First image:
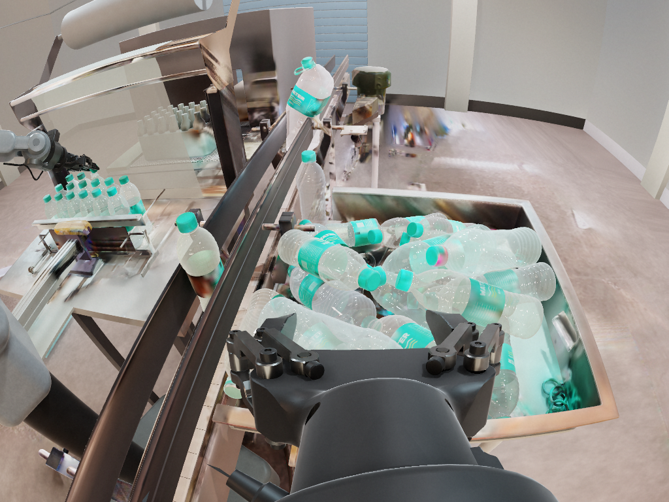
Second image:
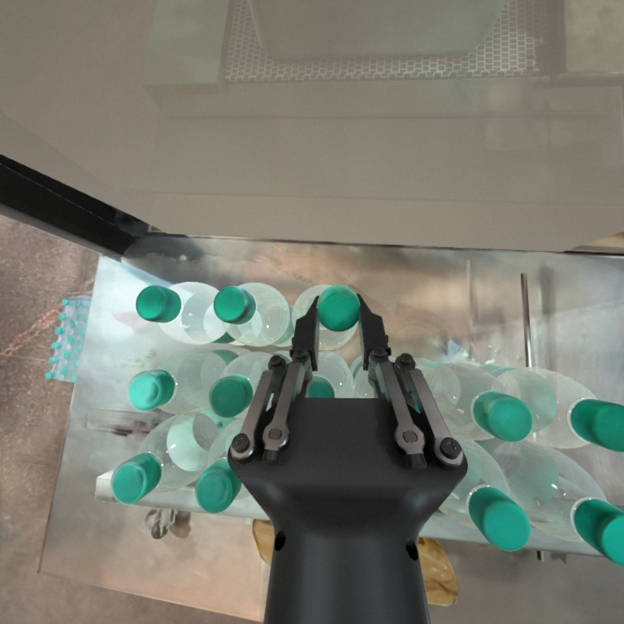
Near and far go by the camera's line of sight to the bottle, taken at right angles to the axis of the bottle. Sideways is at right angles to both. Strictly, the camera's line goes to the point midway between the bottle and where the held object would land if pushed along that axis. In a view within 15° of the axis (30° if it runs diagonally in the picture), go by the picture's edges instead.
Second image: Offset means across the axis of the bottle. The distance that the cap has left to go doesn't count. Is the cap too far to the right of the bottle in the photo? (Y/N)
Y
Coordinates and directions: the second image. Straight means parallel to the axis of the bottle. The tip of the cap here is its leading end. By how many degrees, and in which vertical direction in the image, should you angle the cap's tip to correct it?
23° down
